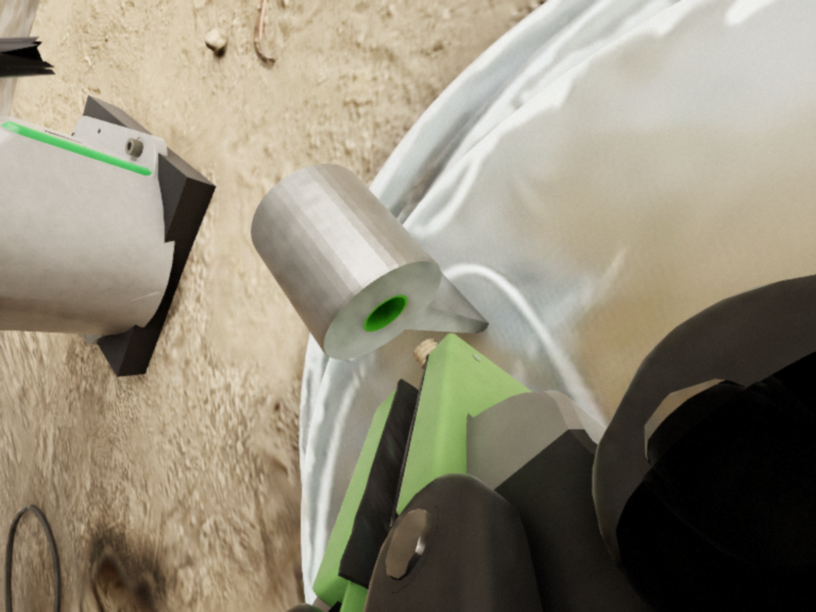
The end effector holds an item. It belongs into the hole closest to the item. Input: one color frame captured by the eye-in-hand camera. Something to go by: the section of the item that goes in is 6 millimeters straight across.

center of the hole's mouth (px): (386, 313)
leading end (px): (423, 346)
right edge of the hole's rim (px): (404, 299)
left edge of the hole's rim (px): (367, 328)
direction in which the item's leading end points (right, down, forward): [-0.57, -0.70, 0.43]
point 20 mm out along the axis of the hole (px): (455, 402)
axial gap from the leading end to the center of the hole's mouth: 5.4 mm
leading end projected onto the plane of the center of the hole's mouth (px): (408, 327)
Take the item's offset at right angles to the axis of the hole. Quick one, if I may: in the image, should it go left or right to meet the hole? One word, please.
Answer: left
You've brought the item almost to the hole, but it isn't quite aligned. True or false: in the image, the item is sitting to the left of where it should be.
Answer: False
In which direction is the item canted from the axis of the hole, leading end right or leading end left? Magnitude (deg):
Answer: 1° right
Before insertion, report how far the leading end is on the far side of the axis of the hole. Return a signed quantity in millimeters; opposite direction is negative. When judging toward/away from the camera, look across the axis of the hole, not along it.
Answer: 13.1
